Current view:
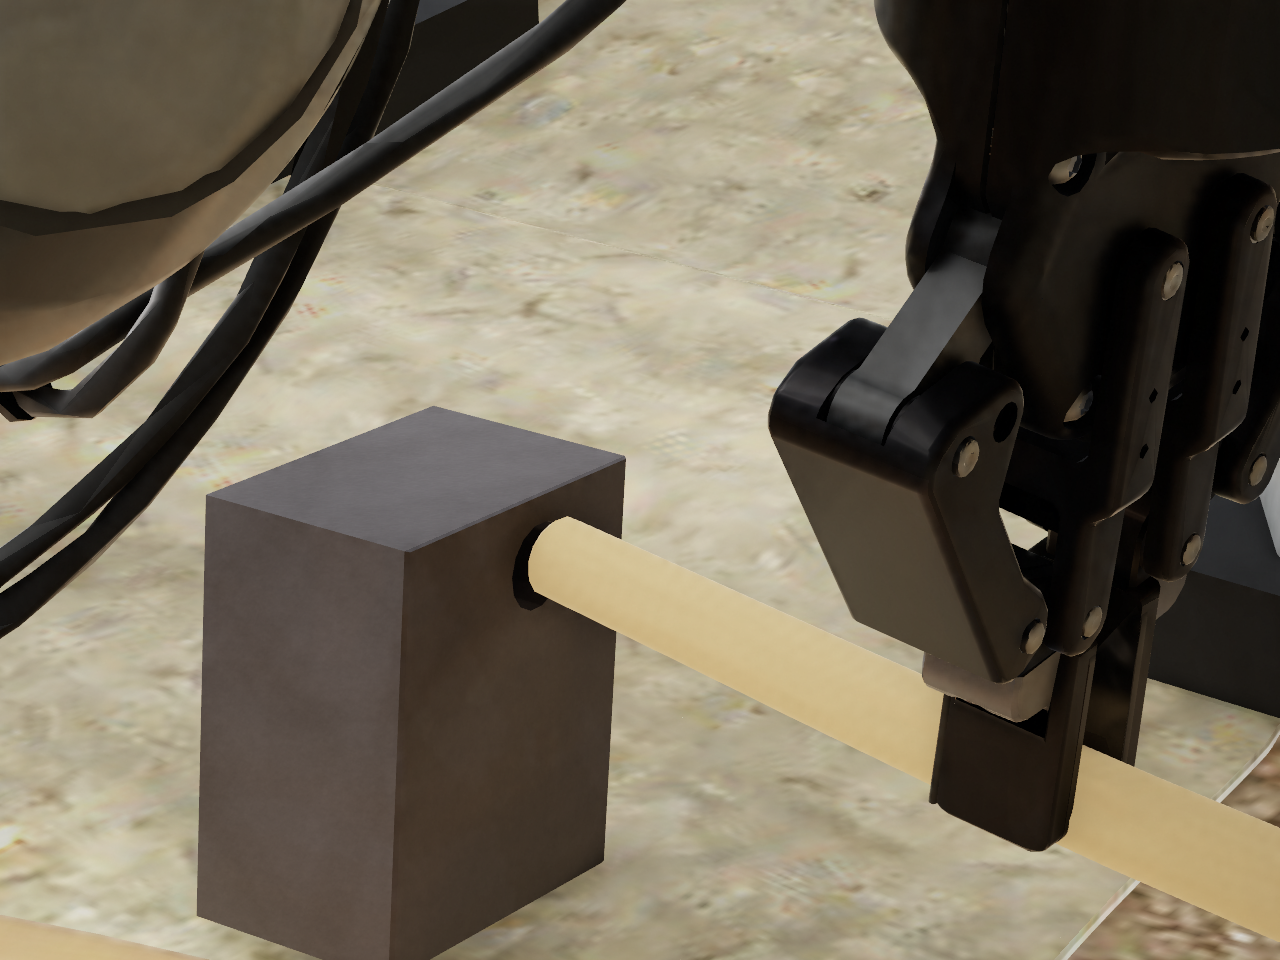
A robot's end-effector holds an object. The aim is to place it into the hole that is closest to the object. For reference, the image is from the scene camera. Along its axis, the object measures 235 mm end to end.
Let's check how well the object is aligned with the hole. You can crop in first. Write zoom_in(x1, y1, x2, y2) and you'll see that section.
zoom_in(380, 300, 770, 690)
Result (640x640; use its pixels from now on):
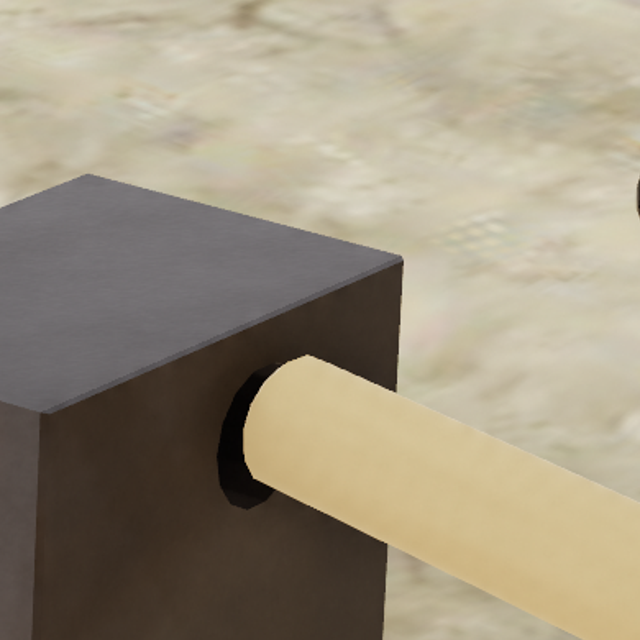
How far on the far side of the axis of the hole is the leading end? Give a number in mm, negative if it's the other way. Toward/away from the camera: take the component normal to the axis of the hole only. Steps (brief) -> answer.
Leading end at (278, 415), hole at (261, 435)
Gap along the axis ≈ 2.9 mm
Pushed straight in, it lands at (254, 408)
Its miss has a component of 14.0 px nearer to the camera
Scale that way ≈ 5.12 px/mm
Offset = 14.0 / 5.12 = 2.7 mm
Answer: -2.7
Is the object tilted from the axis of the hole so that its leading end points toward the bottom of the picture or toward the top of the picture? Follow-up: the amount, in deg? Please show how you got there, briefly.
Leading end at (278, 415)
30 mm back along its center line: (516, 518)
If it were straight, that would be at (526, 484)
The difference has a component of 35.6 px toward the bottom of the picture
At about 10.06 px/mm, that's 35.6 / 10.06 = 3.5 mm
Its tail end leans asin(3.5 / 30) = 7° that way, so its leading end points toward the top of the picture
Answer: Up, 7 deg
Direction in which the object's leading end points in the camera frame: [-0.80, -0.33, 0.50]
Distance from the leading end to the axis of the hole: 3.7 mm
